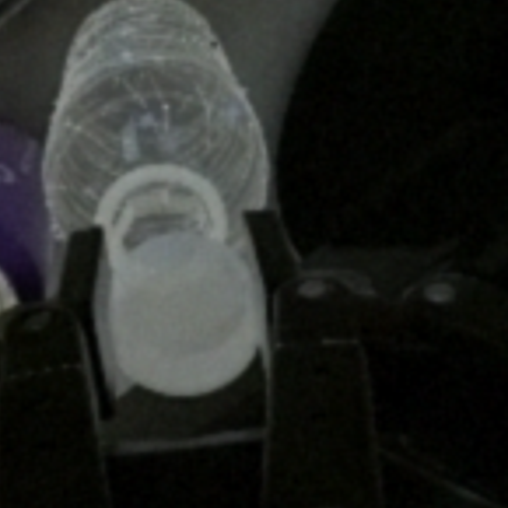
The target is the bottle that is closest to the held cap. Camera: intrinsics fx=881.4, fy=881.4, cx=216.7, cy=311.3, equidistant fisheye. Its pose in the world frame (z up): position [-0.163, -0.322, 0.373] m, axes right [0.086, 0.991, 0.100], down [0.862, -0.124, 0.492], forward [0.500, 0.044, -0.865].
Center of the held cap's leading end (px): x=182, y=299
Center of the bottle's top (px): x=164, y=250
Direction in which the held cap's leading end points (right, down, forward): [-0.06, -0.46, 0.89]
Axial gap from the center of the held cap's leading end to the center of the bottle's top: 30.4 mm
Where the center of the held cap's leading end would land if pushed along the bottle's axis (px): x=173, y=235
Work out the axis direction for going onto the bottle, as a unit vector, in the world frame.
[0.00, 0.00, -1.00]
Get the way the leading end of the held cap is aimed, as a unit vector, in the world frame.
[0.04, 0.03, -1.00]
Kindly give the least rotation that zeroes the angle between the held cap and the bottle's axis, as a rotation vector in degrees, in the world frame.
[-2, 2, 0]
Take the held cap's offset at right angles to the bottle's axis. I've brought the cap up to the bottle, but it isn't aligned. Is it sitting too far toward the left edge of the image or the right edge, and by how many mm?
The right edge, 2.5 mm
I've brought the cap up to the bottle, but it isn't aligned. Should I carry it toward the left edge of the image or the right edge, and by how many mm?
The left edge, 2.5 mm
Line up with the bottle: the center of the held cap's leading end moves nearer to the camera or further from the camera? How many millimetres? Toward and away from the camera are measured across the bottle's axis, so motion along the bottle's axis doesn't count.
3.4 mm further
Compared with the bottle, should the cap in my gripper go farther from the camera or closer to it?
It should go farther from the camera.
